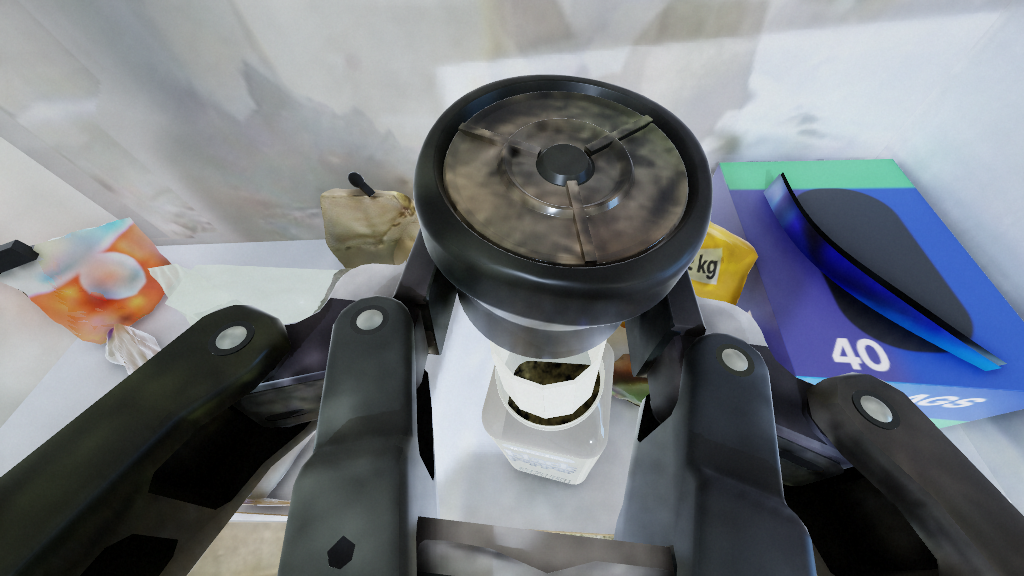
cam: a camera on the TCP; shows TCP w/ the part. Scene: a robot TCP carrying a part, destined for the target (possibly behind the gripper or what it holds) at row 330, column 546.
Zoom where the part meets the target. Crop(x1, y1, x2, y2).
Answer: crop(330, 10, 790, 470)
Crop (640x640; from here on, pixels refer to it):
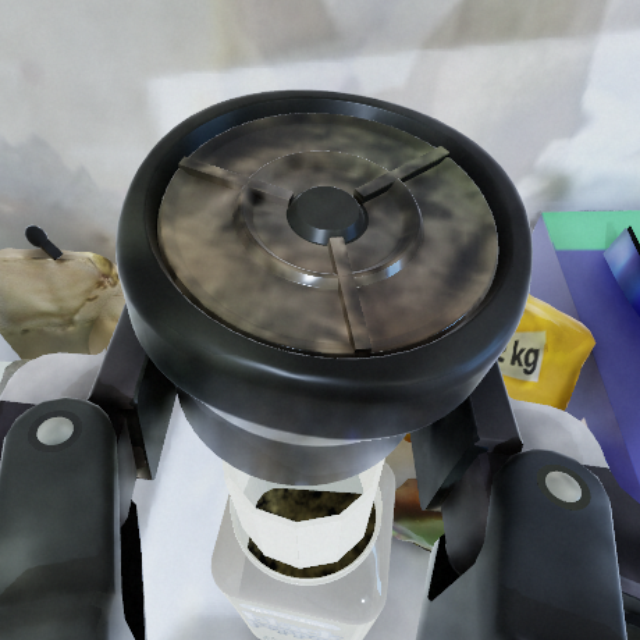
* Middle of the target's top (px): [301, 446]
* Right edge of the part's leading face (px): [417, 370]
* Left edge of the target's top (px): [219, 448]
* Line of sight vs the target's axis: 28°
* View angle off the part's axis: 32°
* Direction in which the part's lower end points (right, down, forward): [-0.02, 0.48, 0.88]
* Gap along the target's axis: 0.033 m
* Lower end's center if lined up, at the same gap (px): [297, 367]
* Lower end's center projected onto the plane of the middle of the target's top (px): [300, 447]

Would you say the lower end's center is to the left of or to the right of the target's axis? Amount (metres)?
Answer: 0.000 m

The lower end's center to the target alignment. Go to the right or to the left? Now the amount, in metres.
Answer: 0.000 m

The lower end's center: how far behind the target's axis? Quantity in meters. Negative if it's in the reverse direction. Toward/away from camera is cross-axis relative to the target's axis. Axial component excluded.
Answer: 0.000

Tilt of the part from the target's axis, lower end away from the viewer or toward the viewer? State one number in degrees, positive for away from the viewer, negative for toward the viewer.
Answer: 6

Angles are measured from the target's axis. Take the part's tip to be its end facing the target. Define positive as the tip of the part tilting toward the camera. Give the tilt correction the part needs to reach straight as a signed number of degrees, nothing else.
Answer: 6
